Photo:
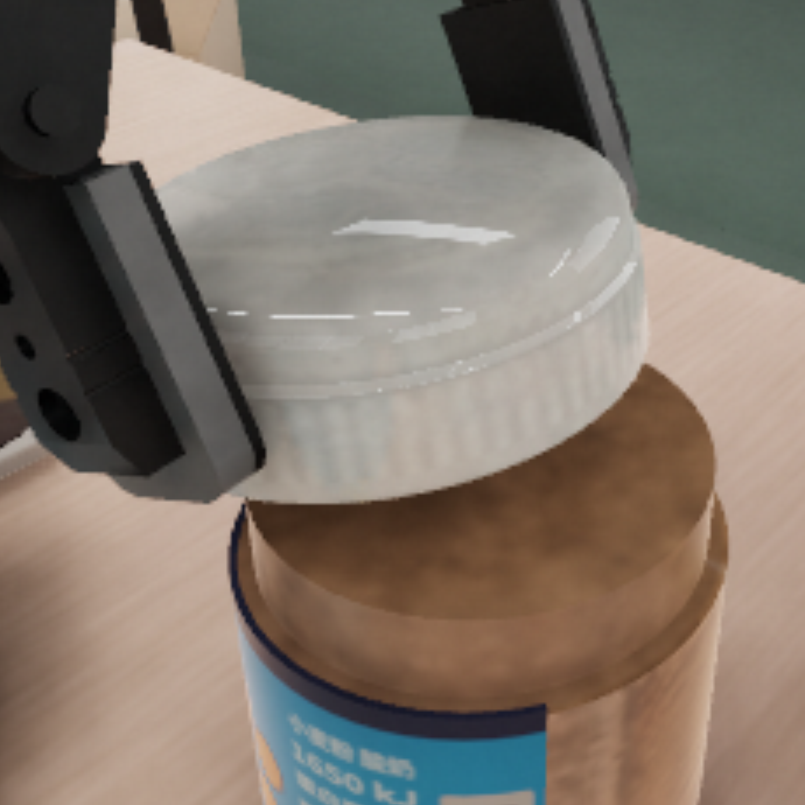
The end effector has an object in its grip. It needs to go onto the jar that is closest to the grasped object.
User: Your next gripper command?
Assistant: Tilt the object's upper end 7° to the right and 5° nearer to the camera, pivoting on its leading end. Move the object 11.4 mm to the right and 15.3 mm nearer to the camera. Then slide it straight on.

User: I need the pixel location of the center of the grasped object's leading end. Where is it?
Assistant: x=399, y=355

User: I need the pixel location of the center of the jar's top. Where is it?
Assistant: x=487, y=451

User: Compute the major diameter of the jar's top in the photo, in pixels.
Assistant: 471 px

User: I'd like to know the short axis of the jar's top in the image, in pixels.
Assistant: 294 px

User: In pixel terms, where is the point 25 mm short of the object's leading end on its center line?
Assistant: x=369, y=190

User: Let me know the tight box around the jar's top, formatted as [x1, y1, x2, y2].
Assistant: [244, 325, 716, 618]

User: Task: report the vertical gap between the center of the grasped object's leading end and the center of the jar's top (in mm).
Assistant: 5.7 mm

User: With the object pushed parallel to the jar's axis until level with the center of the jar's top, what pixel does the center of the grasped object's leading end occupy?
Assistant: x=401, y=388

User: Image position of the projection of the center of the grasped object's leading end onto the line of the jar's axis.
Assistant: x=487, y=417
